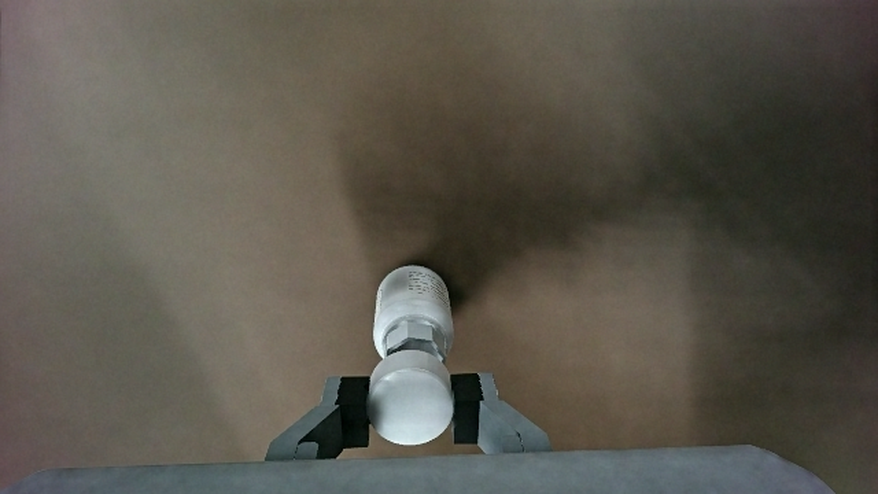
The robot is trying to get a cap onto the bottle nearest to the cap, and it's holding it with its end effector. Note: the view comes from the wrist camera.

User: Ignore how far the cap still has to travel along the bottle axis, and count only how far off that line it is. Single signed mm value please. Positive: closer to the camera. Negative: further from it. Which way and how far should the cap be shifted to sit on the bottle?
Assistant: 2.0
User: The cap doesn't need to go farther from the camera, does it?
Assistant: No, it doesn't.
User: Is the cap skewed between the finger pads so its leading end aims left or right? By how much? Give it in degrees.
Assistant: 0 degrees
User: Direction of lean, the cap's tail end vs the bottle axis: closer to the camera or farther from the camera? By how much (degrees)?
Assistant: 7 degrees closer
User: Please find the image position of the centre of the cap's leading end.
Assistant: (410, 386)
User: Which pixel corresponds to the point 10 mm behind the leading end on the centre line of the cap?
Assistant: (410, 402)
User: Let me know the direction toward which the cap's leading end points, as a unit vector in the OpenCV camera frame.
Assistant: [-0.05, -0.29, 0.96]
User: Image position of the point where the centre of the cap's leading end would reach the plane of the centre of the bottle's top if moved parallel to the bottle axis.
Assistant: (410, 368)
